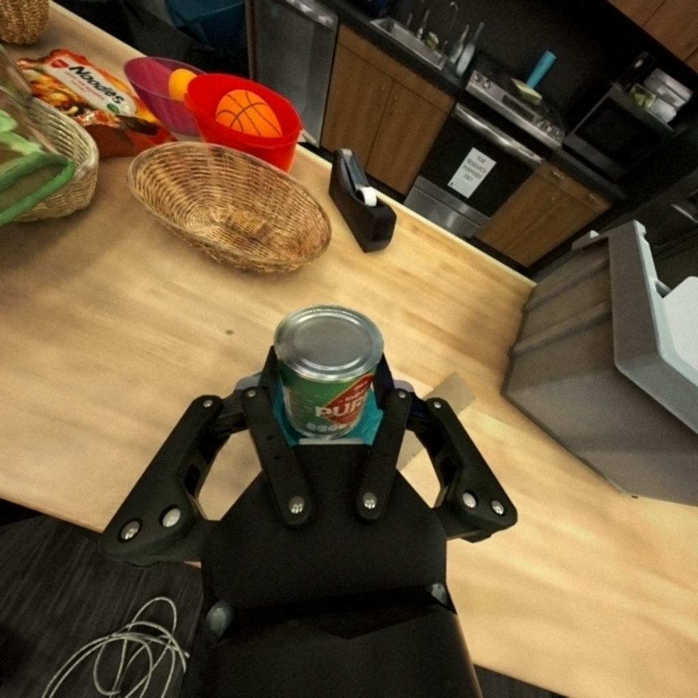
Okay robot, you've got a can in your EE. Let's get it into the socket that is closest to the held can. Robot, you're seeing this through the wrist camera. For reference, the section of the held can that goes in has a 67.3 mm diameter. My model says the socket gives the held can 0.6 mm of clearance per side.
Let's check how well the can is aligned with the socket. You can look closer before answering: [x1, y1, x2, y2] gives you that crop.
[200, 270, 420, 490]
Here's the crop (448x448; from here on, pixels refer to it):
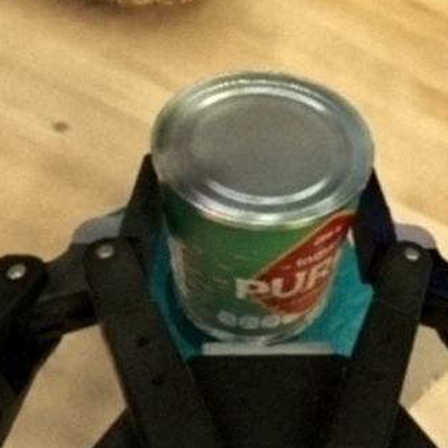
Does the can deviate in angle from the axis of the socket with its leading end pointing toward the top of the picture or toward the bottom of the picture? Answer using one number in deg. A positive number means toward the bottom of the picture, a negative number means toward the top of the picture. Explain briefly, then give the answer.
Leading end at (255, 266)
50 mm back along its center line: (261, 189)
If it were straight, that would be at (285, 237)
The difference has a component of 49.1 px toward the top of the picture
At about 2.86 px/mm, that's 49.1 / 2.86 = 17.2 mm
Its tail end leans asin(17.2 / 50) = 20° that way, so its leading end points toward the bottom of the picture
So: +20
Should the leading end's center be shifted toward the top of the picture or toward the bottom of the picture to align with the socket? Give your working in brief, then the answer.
Leading end at (255, 266), socket at (244, 281)
Gap along the axis ≈ 16.6 mm
Pushed straight in, it lands at (247, 273)
Its miss has a component of 8.1 px toward the top of the picture
Scale that way ≈ 2.25 px/mm
Offset = 8.1 / 2.25 = 3.6 mm
So: Down
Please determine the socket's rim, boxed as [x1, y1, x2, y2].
[165, 208, 316, 364]
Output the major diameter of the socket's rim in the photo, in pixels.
156 px
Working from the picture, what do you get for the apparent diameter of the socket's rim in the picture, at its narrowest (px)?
151 px
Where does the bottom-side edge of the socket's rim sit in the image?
(240, 364)
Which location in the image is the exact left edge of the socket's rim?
(165, 277)
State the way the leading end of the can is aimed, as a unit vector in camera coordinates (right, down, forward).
[-0.12, 0.70, 0.71]
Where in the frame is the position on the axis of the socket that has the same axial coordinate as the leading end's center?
(251, 274)
